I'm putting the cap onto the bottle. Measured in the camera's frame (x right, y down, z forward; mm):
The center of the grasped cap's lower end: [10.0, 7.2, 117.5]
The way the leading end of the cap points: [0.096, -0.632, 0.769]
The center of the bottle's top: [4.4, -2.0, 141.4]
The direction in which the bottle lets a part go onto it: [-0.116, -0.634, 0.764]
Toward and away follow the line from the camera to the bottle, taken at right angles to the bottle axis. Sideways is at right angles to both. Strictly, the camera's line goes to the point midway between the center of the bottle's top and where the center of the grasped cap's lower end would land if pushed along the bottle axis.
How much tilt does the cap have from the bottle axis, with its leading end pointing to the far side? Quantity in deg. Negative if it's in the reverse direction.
+2.9

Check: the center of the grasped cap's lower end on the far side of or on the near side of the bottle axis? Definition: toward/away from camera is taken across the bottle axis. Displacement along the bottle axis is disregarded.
near side

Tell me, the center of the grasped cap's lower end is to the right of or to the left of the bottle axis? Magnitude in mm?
right, 4.5 mm

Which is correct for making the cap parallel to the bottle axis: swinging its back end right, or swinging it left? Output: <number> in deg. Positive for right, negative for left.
+11.8
